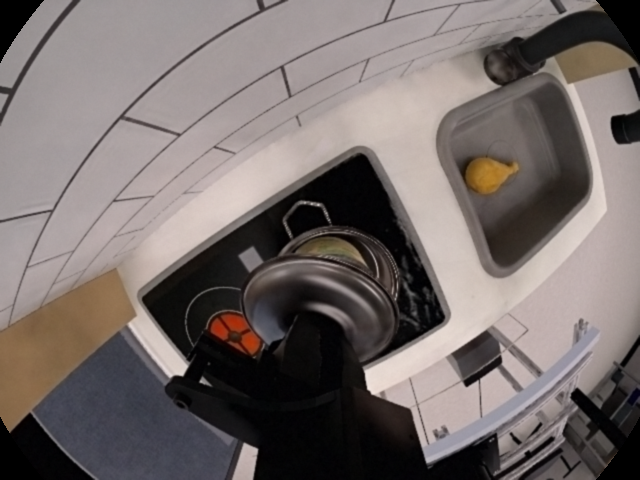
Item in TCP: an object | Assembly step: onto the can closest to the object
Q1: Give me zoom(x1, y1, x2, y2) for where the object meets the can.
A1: zoom(160, 120, 450, 410)
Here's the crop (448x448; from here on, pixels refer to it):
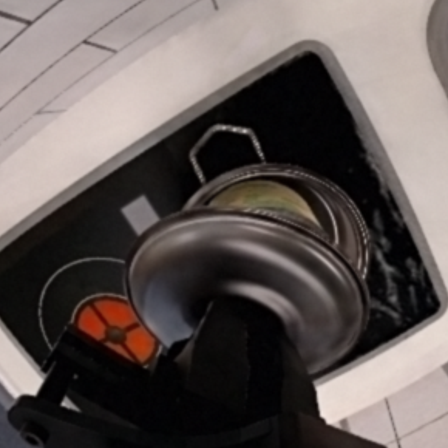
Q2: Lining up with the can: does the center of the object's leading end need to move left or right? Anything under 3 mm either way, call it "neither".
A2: Right
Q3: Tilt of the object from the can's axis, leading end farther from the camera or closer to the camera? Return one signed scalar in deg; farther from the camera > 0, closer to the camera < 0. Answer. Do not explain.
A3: -17
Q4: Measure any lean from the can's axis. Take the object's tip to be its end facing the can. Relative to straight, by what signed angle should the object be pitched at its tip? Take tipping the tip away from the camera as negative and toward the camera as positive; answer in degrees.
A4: -17°
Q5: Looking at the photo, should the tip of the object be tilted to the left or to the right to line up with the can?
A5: To the left.
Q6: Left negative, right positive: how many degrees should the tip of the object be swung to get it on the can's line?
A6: -10°
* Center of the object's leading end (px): (242, 310)
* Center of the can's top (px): (262, 285)
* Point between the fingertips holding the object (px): (233, 335)
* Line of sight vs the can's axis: 27°
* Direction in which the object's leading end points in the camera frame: [0.16, -0.49, 0.86]
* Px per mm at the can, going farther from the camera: 2.2
